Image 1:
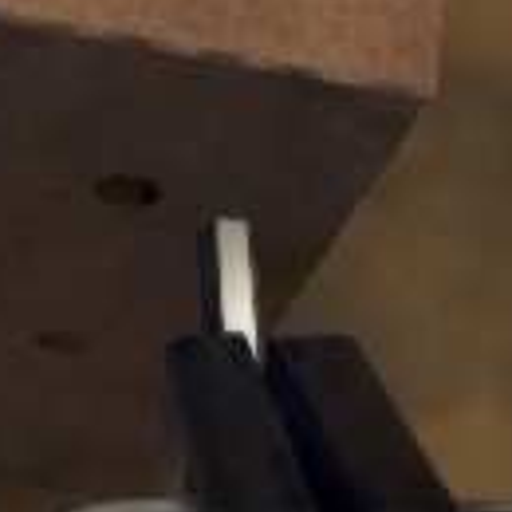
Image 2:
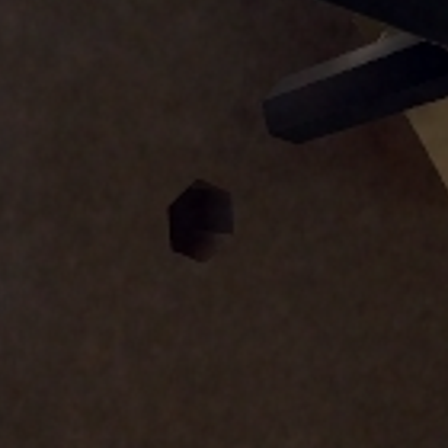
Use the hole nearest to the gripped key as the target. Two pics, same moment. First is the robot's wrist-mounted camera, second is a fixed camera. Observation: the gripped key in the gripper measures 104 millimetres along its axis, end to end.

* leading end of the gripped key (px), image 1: (225, 232)
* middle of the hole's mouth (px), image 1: (127, 191)
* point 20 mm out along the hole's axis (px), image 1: (101, 387)
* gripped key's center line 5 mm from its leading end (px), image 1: (228, 276)
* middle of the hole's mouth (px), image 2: (201, 221)
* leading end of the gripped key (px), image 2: (287, 112)
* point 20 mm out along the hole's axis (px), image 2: (362, 249)
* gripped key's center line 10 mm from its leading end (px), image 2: (365, 85)
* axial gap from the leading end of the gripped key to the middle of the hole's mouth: 4 mm
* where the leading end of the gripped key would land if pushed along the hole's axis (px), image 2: (253, 110)
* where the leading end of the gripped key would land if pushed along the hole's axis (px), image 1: (230, 189)
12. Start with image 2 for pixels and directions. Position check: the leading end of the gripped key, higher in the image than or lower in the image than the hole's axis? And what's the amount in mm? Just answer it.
9 mm higher
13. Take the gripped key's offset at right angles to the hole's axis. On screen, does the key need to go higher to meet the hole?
No
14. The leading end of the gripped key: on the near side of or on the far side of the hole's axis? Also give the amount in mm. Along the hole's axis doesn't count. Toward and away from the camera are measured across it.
3 mm to the far side
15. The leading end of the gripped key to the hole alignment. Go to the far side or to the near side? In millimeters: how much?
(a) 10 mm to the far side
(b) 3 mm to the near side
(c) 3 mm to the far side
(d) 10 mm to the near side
b
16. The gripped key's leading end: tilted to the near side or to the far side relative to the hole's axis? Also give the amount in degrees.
6° to the far side
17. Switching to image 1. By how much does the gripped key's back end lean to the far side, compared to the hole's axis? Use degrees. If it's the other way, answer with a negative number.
-12
